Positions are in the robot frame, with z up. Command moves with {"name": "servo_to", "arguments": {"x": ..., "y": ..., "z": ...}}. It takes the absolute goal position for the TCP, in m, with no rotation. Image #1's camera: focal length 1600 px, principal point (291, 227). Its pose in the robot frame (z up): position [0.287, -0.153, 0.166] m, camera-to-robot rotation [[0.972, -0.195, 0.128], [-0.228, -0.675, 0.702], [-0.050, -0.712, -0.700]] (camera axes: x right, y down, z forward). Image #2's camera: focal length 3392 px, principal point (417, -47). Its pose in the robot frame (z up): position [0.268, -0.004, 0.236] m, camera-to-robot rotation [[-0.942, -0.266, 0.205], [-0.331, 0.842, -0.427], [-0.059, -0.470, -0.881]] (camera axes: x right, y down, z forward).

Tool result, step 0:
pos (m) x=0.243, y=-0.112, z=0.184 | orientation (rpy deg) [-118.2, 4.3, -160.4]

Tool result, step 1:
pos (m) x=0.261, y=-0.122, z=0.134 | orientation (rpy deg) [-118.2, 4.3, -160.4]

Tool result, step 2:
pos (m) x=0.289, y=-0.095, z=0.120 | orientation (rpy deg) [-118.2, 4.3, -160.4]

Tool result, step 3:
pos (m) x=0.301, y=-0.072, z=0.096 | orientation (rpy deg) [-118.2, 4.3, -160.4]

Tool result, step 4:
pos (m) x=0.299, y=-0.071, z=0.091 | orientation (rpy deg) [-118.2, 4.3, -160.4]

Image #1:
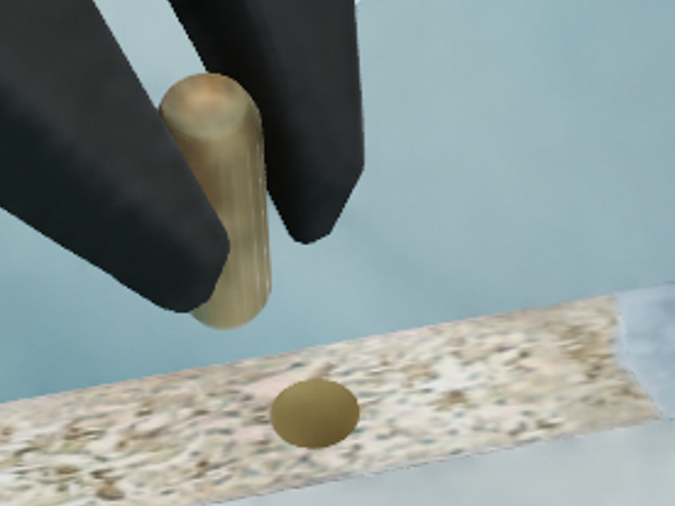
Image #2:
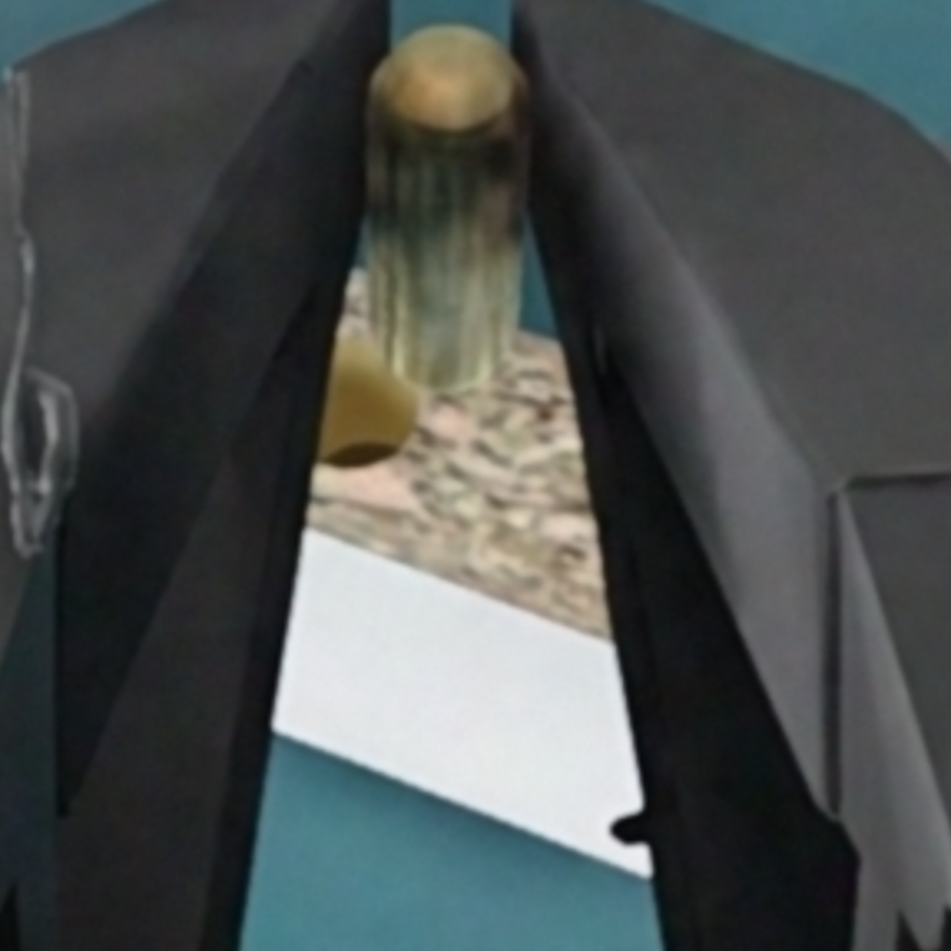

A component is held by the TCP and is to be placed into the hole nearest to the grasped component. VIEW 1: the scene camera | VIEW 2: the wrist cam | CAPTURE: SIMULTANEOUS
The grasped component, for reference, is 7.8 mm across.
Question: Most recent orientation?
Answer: [-118.2, 4.3, -160.4]
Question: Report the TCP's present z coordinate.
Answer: 0.091 m
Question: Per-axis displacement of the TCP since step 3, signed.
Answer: x=-0.002, y=0.001, z=-0.005
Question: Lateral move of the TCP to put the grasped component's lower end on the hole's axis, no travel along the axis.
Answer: {"name": "servo_to", "arguments": {"x": 0.306, "y": -0.072, "z": 0.091}}
